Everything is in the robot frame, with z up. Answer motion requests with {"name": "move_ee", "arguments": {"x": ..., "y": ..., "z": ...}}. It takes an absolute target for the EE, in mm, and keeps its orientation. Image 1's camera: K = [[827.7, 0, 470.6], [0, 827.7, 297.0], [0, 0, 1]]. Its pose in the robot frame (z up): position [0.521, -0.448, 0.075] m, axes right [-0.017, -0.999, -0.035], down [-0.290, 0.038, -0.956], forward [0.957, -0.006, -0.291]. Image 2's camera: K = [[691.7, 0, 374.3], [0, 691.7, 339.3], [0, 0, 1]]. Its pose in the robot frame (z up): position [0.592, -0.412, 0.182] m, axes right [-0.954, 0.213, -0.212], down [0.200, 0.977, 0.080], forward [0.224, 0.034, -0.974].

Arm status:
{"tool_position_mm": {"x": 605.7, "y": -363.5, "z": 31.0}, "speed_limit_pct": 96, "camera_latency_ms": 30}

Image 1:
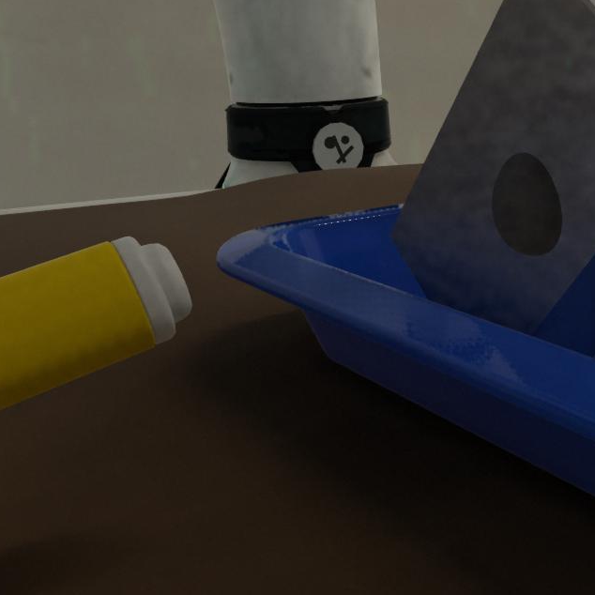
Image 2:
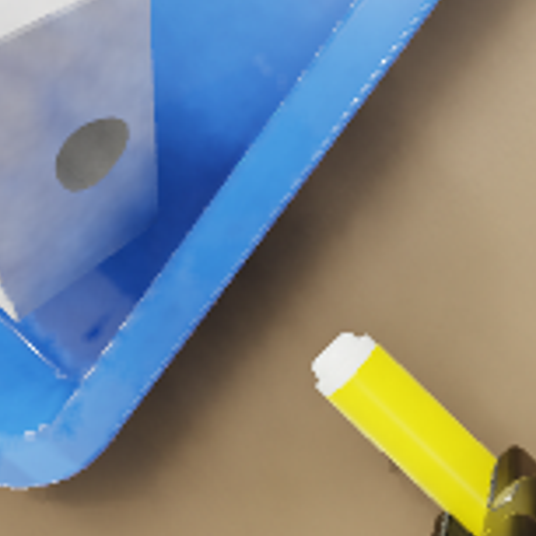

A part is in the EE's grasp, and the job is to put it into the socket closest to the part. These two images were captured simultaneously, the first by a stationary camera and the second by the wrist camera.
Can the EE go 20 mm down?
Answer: {"name": "move_ee", "arguments": {"x": 605.7, "y": -363.5, "z": 11.0}}
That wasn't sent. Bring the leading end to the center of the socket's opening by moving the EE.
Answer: {"name": "move_ee", "arguments": {"x": 648.3, "y": -415.5, "z": 31.1}}
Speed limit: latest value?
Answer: 96%
